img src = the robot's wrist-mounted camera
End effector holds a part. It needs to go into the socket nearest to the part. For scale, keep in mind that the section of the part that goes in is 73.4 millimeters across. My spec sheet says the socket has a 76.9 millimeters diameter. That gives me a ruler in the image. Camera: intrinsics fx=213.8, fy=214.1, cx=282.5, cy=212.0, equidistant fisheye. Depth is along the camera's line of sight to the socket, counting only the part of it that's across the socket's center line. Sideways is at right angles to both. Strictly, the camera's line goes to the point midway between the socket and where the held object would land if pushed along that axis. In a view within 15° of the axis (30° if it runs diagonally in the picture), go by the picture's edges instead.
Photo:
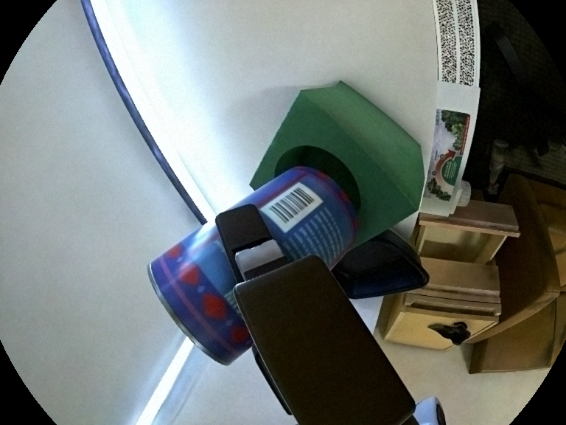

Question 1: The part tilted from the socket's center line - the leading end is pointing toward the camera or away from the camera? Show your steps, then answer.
If it were straight, the part would be seen about 45° from end-on
It's seen about 55° from end-on
Its rear end leans 55 - 45 = 10° away from the camera, so its leading end points toward the camera
Final answer: toward

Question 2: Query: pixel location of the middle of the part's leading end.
(317, 210)

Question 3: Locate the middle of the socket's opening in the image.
(313, 194)

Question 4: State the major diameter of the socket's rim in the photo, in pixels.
100

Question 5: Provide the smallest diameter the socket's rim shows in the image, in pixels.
74

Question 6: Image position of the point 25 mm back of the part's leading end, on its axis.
(294, 230)

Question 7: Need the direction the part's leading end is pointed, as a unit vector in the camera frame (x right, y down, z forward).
[0.71, -0.53, 0.46]

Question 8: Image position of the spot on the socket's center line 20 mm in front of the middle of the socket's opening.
(298, 206)

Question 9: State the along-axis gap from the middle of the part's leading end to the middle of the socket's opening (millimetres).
8.0

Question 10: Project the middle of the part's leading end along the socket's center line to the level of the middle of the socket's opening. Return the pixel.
(322, 205)

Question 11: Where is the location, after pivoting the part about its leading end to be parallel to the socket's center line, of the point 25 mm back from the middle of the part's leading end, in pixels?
(298, 229)

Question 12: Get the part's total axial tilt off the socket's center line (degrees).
10
